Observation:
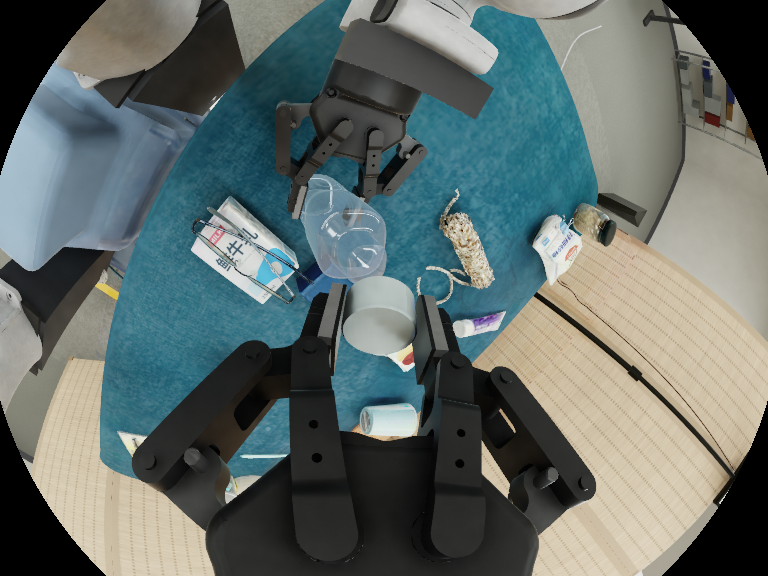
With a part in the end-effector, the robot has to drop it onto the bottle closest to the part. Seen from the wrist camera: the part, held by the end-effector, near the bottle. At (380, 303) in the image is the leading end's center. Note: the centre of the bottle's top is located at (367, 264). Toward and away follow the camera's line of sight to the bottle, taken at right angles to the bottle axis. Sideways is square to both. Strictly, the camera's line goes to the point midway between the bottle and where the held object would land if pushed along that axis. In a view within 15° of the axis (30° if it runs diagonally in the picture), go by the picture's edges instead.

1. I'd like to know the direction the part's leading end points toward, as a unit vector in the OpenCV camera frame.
[0.02, -0.67, 0.75]

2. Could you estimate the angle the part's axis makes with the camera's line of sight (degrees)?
45°

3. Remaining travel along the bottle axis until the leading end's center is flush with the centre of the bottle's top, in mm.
38.0 mm

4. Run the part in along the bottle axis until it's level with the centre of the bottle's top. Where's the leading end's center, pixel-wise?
(355, 267)

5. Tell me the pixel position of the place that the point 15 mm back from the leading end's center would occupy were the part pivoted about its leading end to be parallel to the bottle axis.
(393, 322)

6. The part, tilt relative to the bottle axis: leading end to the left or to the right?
right

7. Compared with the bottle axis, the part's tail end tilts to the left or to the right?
left

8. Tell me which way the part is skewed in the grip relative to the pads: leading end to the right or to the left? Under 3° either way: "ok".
ok
